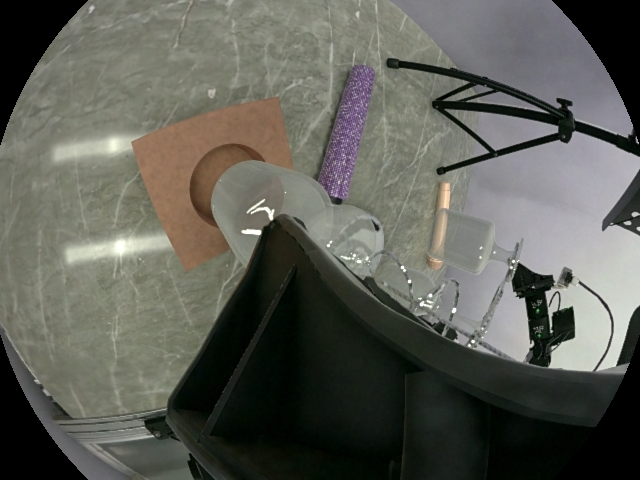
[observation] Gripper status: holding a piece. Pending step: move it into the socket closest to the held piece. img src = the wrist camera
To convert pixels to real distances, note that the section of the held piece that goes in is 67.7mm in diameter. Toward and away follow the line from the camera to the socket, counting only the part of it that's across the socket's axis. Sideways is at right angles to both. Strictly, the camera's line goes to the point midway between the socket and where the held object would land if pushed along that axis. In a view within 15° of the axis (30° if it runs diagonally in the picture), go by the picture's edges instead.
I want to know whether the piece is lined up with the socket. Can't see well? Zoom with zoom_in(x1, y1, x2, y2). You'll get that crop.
zoom_in(150, 110, 330, 290)
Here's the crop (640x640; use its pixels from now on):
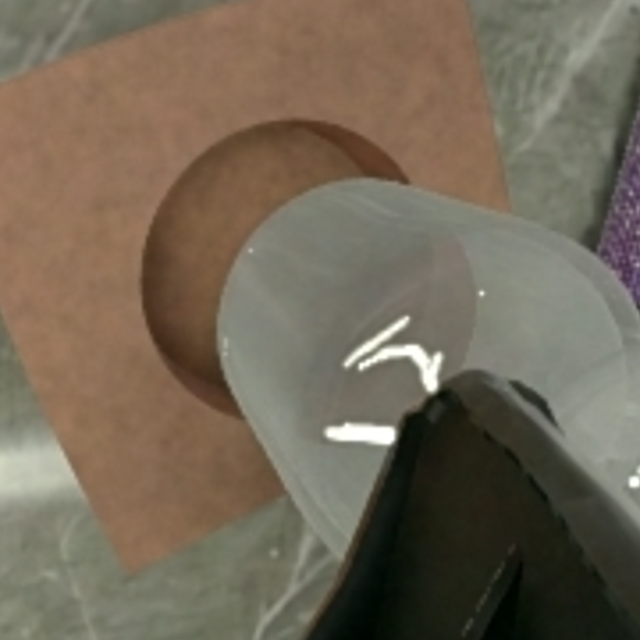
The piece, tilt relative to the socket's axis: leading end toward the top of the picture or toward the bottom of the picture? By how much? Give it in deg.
Up, 3.5°
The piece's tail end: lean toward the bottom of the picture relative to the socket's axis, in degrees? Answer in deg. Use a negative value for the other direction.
3.5
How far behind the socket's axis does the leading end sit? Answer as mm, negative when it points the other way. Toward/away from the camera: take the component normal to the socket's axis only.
18.5
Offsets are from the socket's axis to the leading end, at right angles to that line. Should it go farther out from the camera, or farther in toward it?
Farther in toward the camera, 18.5 mm.
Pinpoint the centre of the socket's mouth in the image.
(293, 275)
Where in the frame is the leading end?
(357, 321)
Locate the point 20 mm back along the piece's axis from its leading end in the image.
(386, 344)
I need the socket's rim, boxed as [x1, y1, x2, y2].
[140, 118, 432, 423]
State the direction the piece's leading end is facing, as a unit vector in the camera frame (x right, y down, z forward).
[-0.57, -0.39, 0.72]
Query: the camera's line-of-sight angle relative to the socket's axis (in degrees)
17.6°
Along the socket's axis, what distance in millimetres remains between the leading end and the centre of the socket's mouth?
Can't tell exactly from this far: roughly 0 to 18 mm. A closer look would settle it.
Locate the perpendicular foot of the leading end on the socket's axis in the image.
(297, 277)
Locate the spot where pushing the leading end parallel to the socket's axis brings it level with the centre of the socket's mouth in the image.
(352, 318)
